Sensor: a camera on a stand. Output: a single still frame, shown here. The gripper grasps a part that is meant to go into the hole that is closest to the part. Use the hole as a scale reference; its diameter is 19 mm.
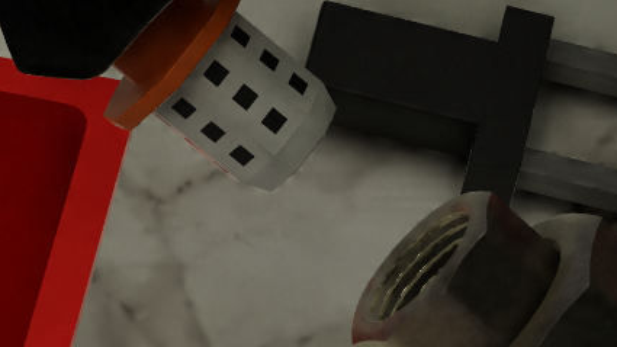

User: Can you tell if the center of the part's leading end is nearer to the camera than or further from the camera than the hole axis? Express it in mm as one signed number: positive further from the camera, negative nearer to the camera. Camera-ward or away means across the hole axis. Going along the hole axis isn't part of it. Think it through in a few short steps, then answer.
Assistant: Leading end at [299, 149], hole at [416, 263]
Gap along the axis ≈ 22.3 mm
Pushed straight in, it lands at [419, 255]
Its miss has a component of 2.7 px further from the camera
Scale that way ≈ 2.23 px/mm
Offset = 2.7 / 2.23 = 1.2 mm
Final answer: 1.2
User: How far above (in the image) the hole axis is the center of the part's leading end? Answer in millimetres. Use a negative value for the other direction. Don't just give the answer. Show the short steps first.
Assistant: Leading end at [299, 149], hole at [416, 263]
Gap along the axis ≈ 22.3 mm
Pushed straight in, it lands at [419, 255]
Its miss has a component of 8.8 px toward the top of the picture
Scale that way ≈ 7.43 px/mm
Offset = 8.8 / 7.43 = 1.2 mm
Final answer: 1.2
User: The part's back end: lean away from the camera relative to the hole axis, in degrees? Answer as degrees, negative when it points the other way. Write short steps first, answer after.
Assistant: If it were straight, the part would be seen about 75° from end-on
It's seen about 77° from end-on
Its back end leans 77 - 75 = 2° further from the camera, so its leading end points nearer to the camera
Final answer: 2
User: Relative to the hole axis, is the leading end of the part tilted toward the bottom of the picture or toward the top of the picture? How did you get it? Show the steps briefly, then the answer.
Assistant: Leading end at [299, 149]
20 mm back along its center line: [185, 56]
If it were straight, that would be at [190, 52]
The difference has a component of 5.2 px toward the bottom of the picture
At about 7.57 px/mm, that's 5.2 / 7.57 = 0.7 mm
Its back end leans asin(0.7 / 20) = 2° that way, so its leading end points toward the top of the picture
Final answer: Up
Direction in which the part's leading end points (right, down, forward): [0.76, 0.61, 0.21]
